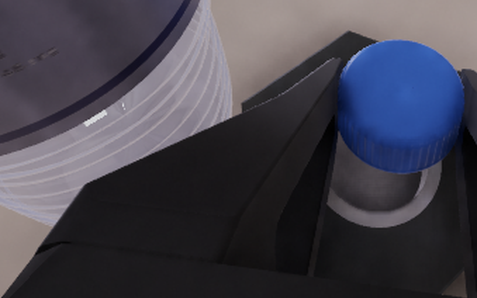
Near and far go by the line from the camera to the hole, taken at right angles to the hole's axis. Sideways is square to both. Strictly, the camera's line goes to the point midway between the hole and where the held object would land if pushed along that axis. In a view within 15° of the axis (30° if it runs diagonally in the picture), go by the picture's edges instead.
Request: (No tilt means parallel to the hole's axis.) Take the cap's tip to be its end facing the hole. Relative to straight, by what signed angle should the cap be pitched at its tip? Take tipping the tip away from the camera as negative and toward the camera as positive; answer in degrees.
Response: -3°

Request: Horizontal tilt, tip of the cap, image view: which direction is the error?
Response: Right

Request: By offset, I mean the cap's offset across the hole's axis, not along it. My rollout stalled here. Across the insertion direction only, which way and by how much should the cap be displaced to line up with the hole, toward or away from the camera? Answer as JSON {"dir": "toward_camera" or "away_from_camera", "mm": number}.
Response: {"dir": "toward_camera", "mm": 4}

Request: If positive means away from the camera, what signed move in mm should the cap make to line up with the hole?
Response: -4 mm

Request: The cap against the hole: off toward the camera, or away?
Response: away
